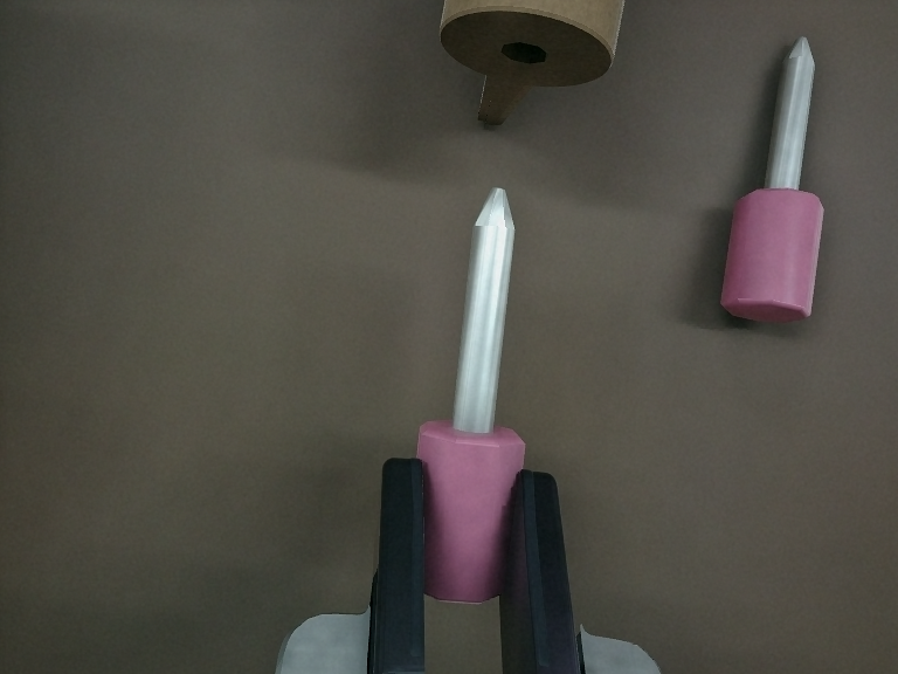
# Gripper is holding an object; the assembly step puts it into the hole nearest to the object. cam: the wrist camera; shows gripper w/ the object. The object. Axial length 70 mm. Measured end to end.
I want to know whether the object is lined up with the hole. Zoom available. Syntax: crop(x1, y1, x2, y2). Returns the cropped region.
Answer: crop(280, 0, 720, 440)
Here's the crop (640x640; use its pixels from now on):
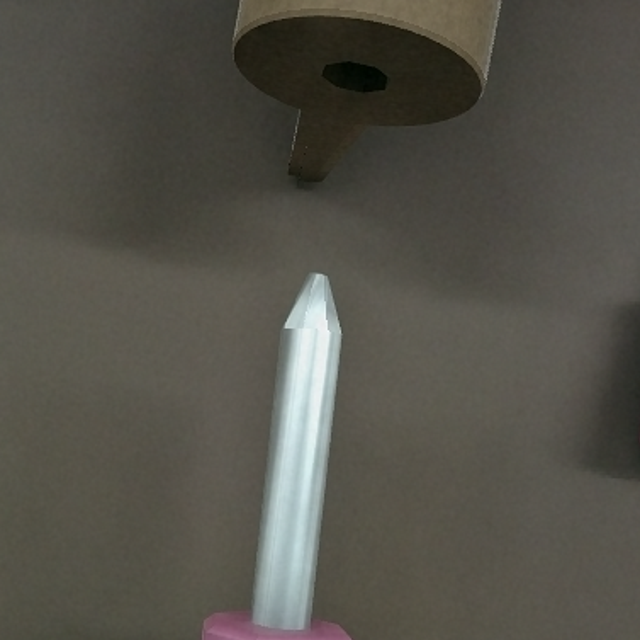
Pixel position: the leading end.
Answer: (317, 274)
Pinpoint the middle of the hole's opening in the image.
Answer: (355, 77)
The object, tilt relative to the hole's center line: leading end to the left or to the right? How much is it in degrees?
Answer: 4° left
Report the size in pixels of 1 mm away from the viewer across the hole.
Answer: 3.4
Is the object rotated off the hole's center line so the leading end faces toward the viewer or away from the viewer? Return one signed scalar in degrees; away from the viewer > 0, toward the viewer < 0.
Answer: 0
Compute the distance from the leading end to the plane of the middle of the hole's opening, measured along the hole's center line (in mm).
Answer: 23.8
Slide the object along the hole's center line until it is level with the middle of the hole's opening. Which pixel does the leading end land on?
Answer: (354, 75)
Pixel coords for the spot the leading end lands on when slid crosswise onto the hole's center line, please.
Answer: (319, 275)
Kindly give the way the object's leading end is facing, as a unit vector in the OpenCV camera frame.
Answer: [0.11, -0.99, -0.04]
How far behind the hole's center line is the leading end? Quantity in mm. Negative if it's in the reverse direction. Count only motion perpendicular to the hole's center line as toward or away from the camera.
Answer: -0.6
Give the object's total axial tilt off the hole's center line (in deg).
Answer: 4
